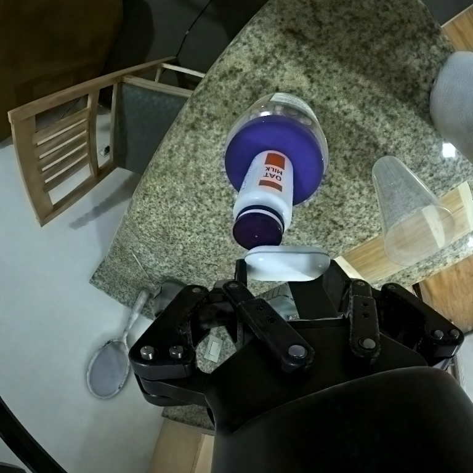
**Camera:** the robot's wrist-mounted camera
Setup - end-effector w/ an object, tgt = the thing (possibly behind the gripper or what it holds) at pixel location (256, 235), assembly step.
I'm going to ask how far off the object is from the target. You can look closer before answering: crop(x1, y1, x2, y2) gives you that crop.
crop(190, 170, 370, 350)
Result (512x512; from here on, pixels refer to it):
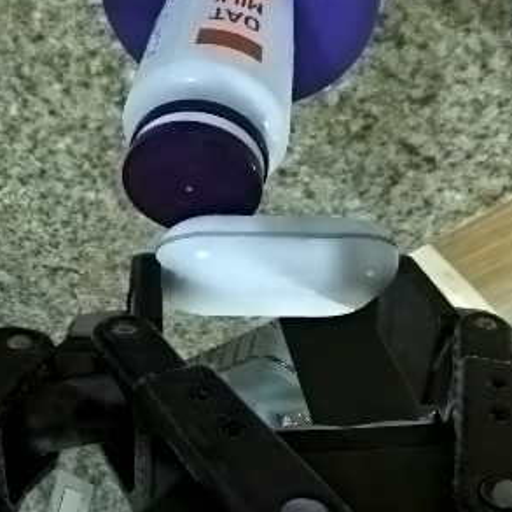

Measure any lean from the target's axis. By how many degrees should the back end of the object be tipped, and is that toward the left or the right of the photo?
9°, toward the left.

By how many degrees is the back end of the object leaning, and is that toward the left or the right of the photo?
9°, toward the right.

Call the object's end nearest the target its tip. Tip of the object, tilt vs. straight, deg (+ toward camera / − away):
23°

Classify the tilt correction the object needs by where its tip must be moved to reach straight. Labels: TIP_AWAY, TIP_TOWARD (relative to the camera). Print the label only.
TIP_AWAY

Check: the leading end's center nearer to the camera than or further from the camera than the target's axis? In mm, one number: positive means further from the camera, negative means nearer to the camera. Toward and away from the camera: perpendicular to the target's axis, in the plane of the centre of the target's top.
-0.5

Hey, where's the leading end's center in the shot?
(273, 234)

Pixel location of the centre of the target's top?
(190, 187)

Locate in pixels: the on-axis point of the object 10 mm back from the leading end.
(274, 273)

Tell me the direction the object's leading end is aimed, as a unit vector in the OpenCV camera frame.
[0.04, -0.93, 0.37]

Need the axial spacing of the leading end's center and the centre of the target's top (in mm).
12.5

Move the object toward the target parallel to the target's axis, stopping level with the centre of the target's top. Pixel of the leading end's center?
(276, 200)
